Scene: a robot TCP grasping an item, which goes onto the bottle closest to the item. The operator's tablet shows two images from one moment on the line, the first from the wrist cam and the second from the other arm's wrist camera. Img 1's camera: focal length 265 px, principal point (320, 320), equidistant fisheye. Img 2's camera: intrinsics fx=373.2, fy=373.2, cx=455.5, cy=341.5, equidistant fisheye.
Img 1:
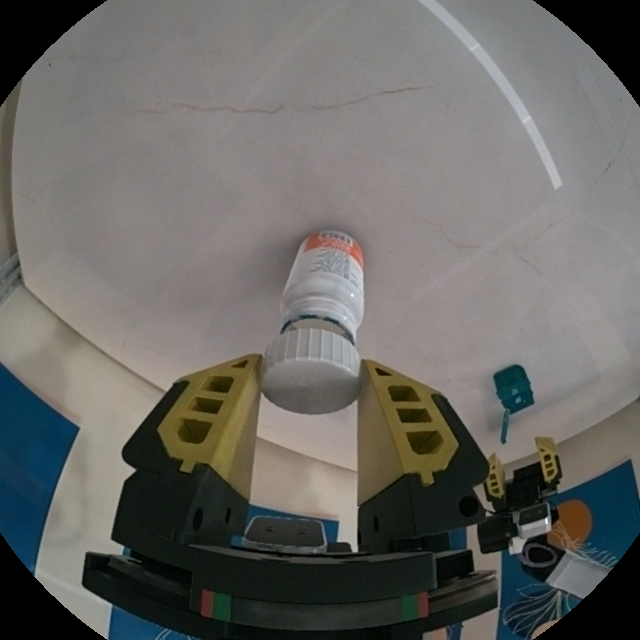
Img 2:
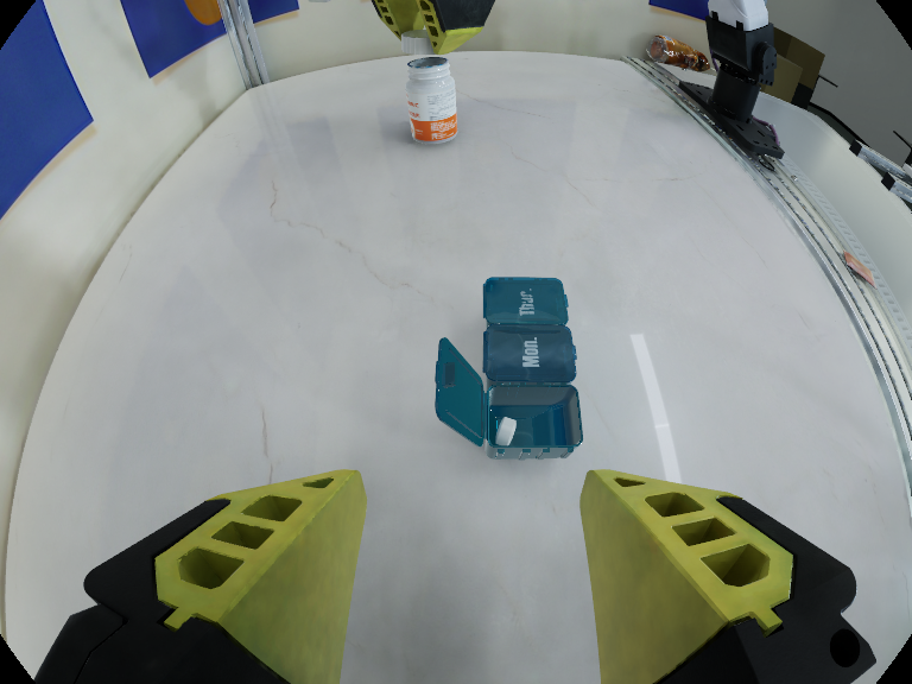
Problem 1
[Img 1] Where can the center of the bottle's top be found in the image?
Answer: (316, 343)
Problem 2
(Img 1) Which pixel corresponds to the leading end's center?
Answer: (311, 362)
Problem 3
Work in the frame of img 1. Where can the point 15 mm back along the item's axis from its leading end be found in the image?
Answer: (309, 391)
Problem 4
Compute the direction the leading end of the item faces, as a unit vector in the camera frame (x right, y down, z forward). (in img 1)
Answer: [0.03, -0.66, 0.75]
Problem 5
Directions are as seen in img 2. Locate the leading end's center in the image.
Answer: (426, 49)
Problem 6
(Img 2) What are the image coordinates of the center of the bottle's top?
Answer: (427, 61)
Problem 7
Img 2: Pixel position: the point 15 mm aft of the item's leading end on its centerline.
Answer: (426, 33)
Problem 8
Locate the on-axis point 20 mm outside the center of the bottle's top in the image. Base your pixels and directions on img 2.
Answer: (425, 40)
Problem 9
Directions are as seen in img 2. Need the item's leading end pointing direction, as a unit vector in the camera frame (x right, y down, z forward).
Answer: [-0.05, 0.51, 0.86]
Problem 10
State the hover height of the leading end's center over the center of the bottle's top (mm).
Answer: 11.7 mm
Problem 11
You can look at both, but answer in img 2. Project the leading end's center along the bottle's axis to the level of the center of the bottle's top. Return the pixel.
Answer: (427, 61)
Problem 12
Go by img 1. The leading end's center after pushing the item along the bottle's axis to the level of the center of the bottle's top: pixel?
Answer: (314, 342)
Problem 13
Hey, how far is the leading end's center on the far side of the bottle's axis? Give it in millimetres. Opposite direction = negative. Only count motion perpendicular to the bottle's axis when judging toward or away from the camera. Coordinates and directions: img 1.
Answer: -0.3
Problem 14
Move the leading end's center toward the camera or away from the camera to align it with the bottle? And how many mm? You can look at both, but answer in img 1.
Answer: Away, 0.3 mm
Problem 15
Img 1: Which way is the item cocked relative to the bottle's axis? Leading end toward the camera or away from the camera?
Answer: Away
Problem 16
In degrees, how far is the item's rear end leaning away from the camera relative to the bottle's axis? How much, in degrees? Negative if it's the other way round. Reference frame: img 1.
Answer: -4
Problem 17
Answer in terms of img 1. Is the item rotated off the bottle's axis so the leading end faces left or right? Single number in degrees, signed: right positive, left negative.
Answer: -5
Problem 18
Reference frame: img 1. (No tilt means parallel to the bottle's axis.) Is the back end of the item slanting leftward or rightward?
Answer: It slants rightward.
